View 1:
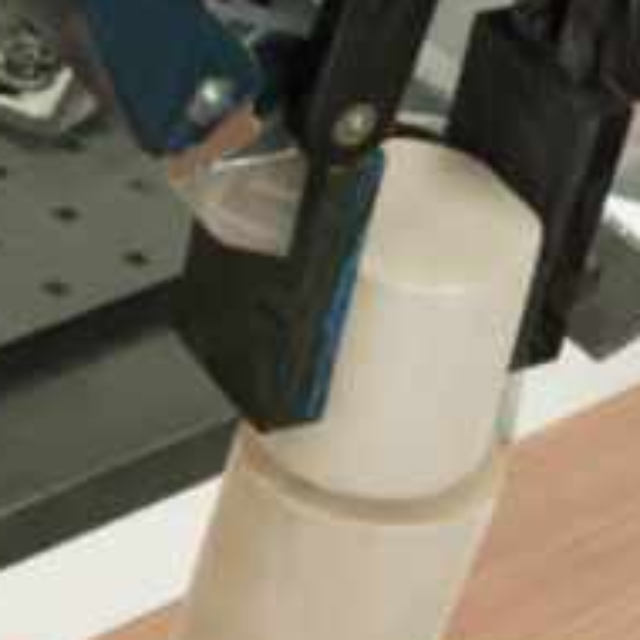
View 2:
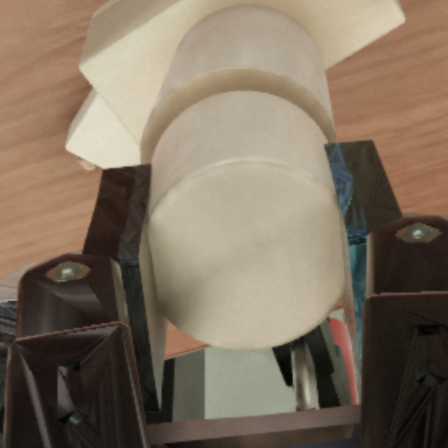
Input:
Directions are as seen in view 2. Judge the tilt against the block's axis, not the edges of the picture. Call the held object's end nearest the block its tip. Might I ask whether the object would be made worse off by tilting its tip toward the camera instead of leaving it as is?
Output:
No

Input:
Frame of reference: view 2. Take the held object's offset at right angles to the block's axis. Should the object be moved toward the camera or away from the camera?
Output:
toward the camera
